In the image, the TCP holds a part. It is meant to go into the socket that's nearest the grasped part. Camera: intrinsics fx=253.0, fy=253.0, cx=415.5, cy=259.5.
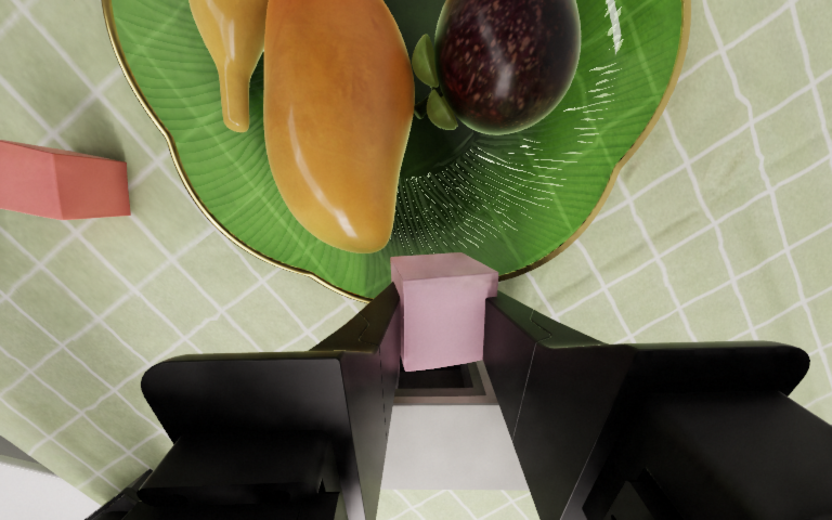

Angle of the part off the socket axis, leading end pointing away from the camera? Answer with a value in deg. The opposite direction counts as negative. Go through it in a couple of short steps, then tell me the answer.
Leading end at (437, 340)
30 mm back along its center line: (437, 272)
If it were straight, that would be at (436, 272)
The difference has a component of 0.0 px farther from the camera
At about 0.74 px/mm, that's 0.0 / 0.74 = 0.0 mm
Its tail end leans asin(0.0 / 30) = 0° that way
Answer: 0

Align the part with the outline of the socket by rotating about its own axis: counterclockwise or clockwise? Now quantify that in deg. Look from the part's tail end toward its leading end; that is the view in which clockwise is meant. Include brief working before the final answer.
Across its leading end, its midline runs from (398, 345) to (473, 336)
Matched to the socket, that would run from (397, 341) to (476, 340)
So it's rolled about 13° counterclockwise
Answer: 13° clockwise

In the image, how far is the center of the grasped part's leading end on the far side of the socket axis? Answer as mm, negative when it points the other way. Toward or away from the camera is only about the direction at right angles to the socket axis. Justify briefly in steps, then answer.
Leading end at (437, 340), socket at (430, 361)
Gap along the axis ≈ 18.3 mm
Pushed straight in, it lands at (437, 378)
Its miss has a component of 16.8 px closer to the camera
Scale that way ≈ 1.43 px/mm
Offset = 16.8 / 1.43 = 11.7 mm
Answer: -11.7

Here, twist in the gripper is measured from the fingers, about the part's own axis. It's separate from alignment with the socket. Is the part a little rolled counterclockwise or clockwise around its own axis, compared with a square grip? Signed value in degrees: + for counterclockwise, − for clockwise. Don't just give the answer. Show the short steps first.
Across its leading end, its midline runs from (398, 345) to (473, 336)
Square in the fingers, that would run from (397, 342) to (476, 339)
So it's rolled about 9° counterclockwise
Answer: 9

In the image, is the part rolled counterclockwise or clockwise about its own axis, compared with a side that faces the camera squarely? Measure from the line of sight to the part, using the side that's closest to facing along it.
Counterclockwise
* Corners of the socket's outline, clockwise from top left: (398, 341), (461, 340), (474, 388), (390, 388)
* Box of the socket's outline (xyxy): [390, 340, 474, 388]
